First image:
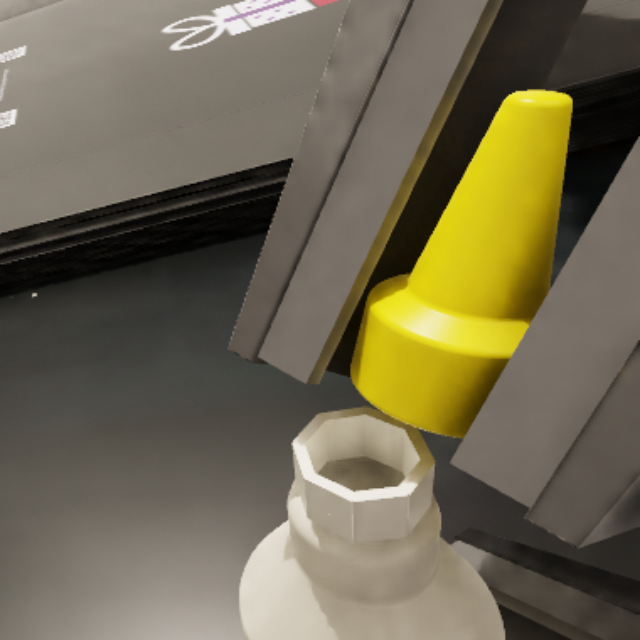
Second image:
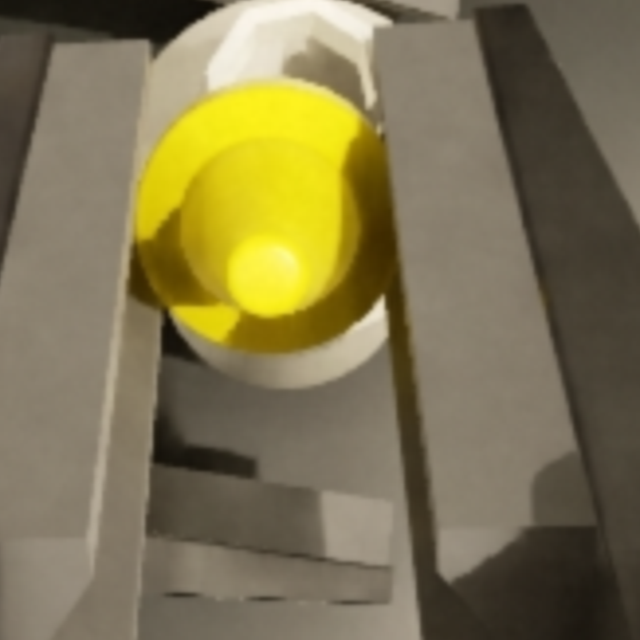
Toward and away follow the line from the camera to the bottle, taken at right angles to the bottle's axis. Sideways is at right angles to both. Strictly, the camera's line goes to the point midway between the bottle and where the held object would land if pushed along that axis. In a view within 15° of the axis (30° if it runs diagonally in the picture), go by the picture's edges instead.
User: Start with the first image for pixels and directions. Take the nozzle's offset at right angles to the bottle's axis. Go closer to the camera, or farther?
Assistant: Closer.
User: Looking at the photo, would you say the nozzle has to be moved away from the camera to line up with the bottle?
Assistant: No
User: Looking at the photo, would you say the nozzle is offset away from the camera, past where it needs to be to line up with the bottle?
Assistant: Yes
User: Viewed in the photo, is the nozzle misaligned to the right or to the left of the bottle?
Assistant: Right
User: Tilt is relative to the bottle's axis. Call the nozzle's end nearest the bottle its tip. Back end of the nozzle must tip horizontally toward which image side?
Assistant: Left
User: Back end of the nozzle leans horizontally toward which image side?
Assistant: Right
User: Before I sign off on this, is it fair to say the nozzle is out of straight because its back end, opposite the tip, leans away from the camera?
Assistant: Yes
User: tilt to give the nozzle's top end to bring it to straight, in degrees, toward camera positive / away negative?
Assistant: +12.9°
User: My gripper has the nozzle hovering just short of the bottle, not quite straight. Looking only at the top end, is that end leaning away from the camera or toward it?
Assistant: Away from the camera.
